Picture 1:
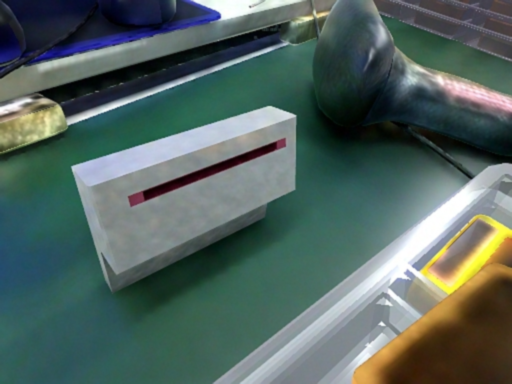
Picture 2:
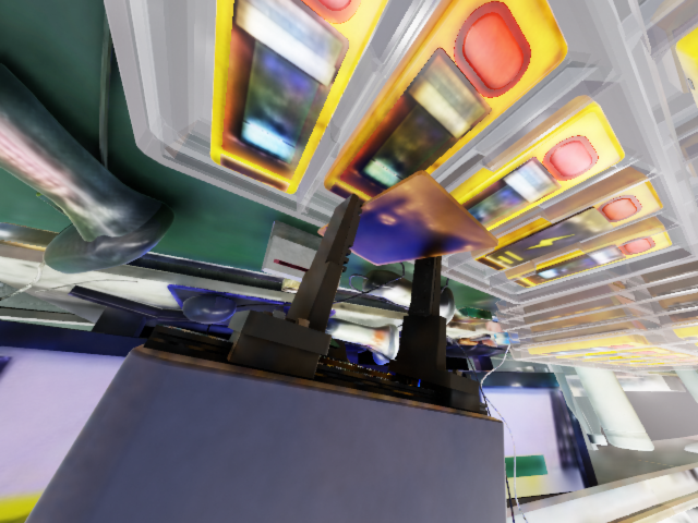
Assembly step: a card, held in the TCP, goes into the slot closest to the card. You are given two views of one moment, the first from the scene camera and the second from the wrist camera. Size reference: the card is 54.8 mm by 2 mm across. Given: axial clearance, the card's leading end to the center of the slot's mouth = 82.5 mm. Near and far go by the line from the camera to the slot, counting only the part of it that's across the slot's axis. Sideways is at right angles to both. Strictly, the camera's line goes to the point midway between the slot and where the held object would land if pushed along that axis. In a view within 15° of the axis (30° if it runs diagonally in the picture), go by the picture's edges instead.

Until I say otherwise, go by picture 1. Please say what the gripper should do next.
Tilt the card's tail end 3.8° toward the bottom of the picture and 4.1° away from the viewer, pivoting on its leading end. Twist it 7.1° anticlockwise, as seen from its tail end. Move the card 0.7 mm toward the top of the picture. Then slide it straight in.
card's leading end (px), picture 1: [433, 310]
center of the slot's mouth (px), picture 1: [217, 168]
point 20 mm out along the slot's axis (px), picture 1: [251, 189]
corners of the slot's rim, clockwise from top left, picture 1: [142, 191], [276, 141], [276, 149], [144, 200]
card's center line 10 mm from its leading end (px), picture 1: [485, 339]
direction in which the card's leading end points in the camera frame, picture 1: [-0.61, -0.31, 0.73]
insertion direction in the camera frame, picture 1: [-0.62, -0.39, 0.68]
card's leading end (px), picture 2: [349, 249]
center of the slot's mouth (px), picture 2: [305, 270]
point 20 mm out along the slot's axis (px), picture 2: [313, 266]
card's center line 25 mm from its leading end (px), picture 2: [370, 242]
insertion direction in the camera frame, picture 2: [-0.55, 0.21, 0.81]
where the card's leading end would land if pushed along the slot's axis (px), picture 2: [305, 269]
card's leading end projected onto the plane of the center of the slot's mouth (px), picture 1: [217, 170]
